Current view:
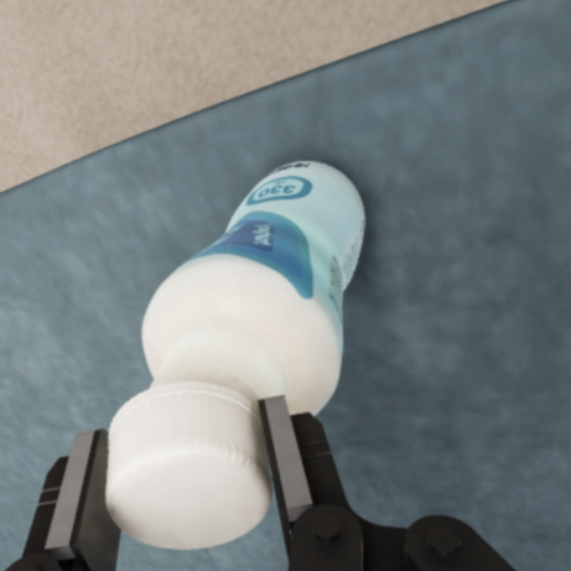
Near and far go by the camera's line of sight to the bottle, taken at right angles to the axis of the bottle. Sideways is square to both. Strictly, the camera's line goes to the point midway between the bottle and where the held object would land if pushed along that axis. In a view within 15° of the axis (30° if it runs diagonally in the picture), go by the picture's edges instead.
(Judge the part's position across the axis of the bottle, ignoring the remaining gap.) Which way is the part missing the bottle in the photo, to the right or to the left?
It's missing it to the left.
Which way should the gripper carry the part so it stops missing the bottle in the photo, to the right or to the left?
It should carry it to the right.
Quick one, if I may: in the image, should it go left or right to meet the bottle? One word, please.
right
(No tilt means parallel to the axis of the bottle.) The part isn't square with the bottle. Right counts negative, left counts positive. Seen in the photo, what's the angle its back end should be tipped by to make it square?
22°
